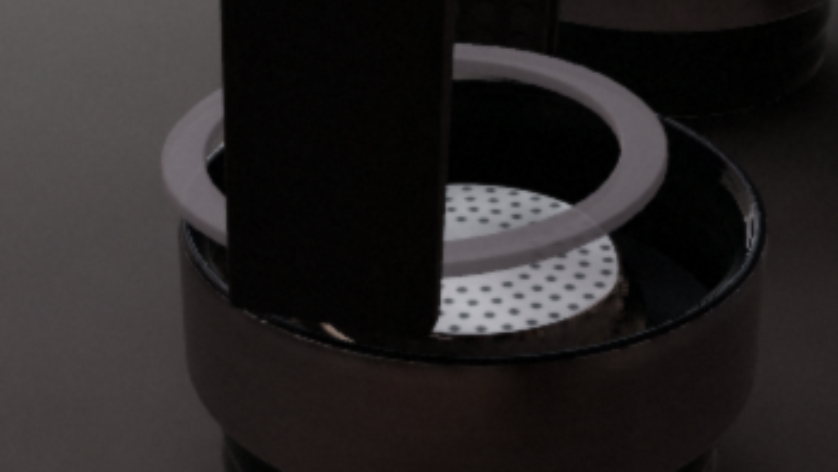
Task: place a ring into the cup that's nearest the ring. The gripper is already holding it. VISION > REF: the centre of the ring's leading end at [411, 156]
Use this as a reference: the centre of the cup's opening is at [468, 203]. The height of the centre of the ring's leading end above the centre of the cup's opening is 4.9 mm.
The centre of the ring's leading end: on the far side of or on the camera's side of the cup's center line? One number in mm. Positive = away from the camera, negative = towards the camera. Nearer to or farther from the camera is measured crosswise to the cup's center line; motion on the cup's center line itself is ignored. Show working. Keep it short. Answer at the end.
Bottom at [411, 156], cup at [468, 203]
Gap along the axis ≈ 4.9 mm
Pushed straight in, it lands at [411, 193]
Its miss has a component of 9.0 px away from the camera
Scale that way ≈ 4.09 px/mm
Offset = 9.0 / 4.09 = 2.2 mm
Answer: +2.2

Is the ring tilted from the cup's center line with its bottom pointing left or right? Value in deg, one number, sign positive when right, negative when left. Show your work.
Bottom at [411, 156]
10 mm back along its center line: [408, 79]
If it were straight, that would be at [411, 79]
The difference has a component of 2.7 px left
At about 8.72 px/mm, that's 2.7 / 8.72 = 0.3 mm
Its upper end leans asin(0.3 / 10) = 2° that way, so its bottom points right
Answer: +2

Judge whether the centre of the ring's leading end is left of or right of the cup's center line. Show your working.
Bottom at [411, 156], cup at [468, 203]
Gap along the axis ≈ 4.9 mm
Pushed straight in, it lands at [411, 193]
Its miss has a component of 56.6 px left
Scale that way ≈ 8.55 px/mm
Offset = 56.6 / 8.55 = 6.6 mm
Answer: left

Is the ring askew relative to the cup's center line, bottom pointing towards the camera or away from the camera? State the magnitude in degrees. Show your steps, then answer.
Bottom at [411, 156]
10 mm back along its center line: [408, 79]
If it were straight, that would be at [411, 79]
The difference has a component of 0.7 px away from the camera
At about 3.74 px/mm, that's 0.7 / 3.74 = 0.2 mm
Its upper end leans asin(0.2 / 10) = 1° that way, so its bottom points towards the camera
Answer: towards, 1°

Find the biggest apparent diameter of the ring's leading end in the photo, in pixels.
506 px

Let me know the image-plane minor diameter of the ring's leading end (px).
225 px

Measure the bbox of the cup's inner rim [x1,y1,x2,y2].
[192, 85, 751, 352]

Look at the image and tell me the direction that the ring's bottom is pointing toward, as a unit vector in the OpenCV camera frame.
[0.07, 0.90, 0.43]

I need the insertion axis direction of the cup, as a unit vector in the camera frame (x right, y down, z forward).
[0.04, 0.89, 0.45]

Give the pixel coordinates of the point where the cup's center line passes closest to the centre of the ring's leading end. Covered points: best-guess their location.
[468, 165]
